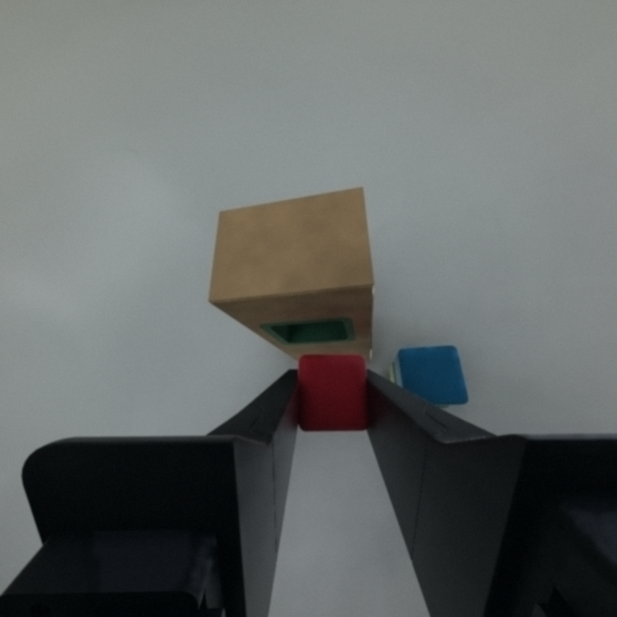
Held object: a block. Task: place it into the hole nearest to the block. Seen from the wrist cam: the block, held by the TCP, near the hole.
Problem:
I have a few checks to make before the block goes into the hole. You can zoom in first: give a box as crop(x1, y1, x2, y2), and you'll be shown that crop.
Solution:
crop(220, 280, 390, 450)
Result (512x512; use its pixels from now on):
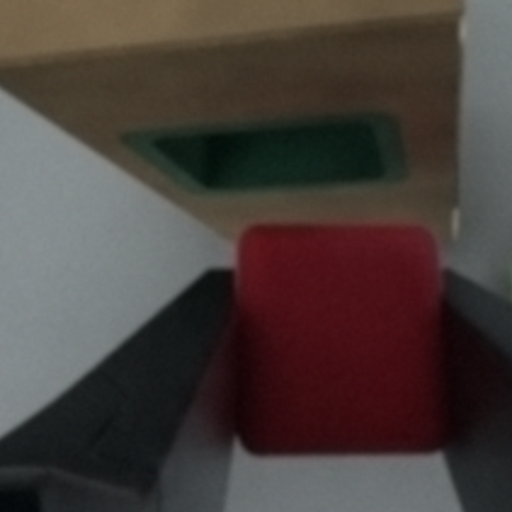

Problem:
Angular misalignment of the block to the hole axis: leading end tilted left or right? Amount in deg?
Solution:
1 deg right

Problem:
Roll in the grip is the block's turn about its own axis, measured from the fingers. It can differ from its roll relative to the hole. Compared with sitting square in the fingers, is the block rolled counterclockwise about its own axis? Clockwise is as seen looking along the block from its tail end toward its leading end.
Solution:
no

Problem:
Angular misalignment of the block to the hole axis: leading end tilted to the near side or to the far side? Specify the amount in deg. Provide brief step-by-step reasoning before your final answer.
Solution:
If it were straight, the block would be seen about 80° from end-on
It's seen about 84° from end-on
Its tail end leans 84 - 80 = 4° to the far side, so its leading end points to the near side
Answer: 4 deg to the near side

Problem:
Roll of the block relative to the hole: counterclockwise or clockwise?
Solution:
clockwise

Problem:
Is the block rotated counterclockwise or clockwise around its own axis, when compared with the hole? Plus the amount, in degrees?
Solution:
16 deg clockwise

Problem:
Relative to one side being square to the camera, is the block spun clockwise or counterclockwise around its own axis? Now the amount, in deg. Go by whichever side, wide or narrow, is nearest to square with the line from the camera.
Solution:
8 deg clockwise

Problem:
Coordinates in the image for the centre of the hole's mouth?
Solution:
(277, 160)

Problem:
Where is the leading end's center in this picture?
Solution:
(327, 232)

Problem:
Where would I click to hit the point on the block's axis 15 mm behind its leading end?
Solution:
(330, 347)

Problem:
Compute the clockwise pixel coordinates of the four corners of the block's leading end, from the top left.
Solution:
(240, 221), (440, 222), (395, 240), (235, 240)

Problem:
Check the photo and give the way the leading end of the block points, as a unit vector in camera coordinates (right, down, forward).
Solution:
[0.00, -0.96, 0.27]

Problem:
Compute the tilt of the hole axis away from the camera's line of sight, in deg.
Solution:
75

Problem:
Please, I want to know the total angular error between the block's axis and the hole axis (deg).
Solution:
5
